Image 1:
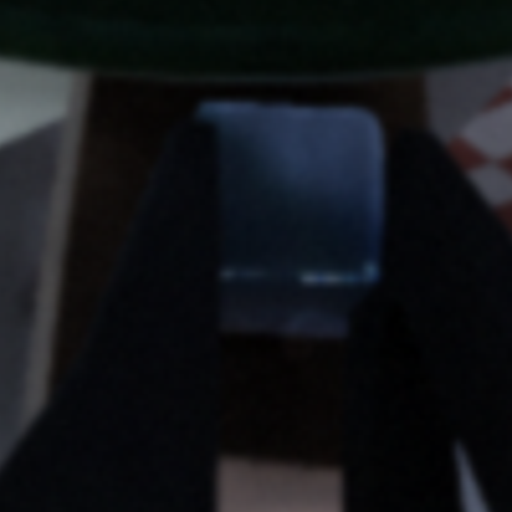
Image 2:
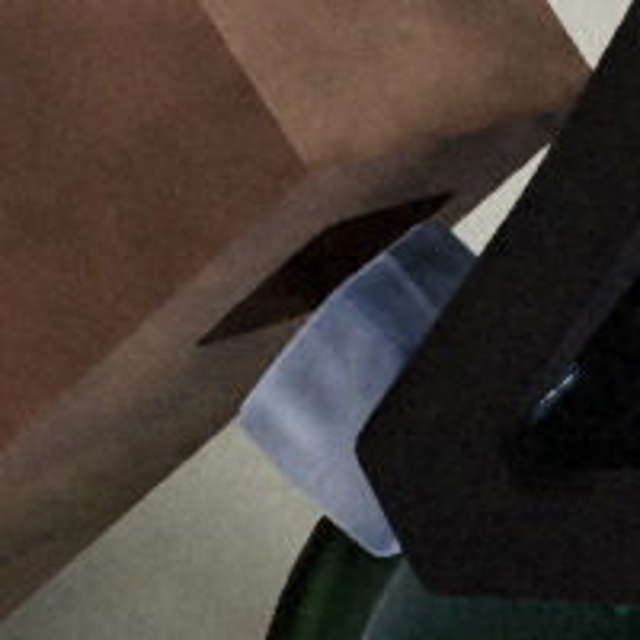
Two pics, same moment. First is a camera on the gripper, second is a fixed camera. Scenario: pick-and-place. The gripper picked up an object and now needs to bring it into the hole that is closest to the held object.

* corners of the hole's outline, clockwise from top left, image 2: [184, 351], [327, 224], [465, 186], [324, 310]
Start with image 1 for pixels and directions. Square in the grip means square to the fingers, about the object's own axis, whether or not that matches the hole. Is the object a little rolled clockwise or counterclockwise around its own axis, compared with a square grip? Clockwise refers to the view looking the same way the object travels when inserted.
counterclockwise
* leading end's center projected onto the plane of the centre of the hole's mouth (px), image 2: [303, 274]
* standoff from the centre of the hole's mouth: 4 mm
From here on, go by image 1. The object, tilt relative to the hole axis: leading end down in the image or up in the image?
up
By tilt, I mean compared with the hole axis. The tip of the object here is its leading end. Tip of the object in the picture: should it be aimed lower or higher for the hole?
lower
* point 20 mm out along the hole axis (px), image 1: [293, 176]
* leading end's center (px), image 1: [270, 254]
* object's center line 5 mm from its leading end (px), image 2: [370, 354]
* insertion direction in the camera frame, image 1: [-0.40, 0.53, 0.75]
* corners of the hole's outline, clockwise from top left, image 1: [149, 166], [318, 199], [317, 359], [132, 332]
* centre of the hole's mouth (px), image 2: [326, 268]
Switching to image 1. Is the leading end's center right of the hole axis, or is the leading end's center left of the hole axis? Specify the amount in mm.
right, 3 mm
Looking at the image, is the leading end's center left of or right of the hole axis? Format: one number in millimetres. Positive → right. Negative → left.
3
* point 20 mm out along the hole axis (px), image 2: [454, 469]
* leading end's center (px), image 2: [326, 311]
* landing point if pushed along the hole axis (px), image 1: [259, 267]
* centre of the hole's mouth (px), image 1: [231, 262]
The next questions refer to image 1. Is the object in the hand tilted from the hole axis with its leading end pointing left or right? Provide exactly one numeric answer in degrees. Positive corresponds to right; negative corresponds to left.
13
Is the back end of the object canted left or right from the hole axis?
left
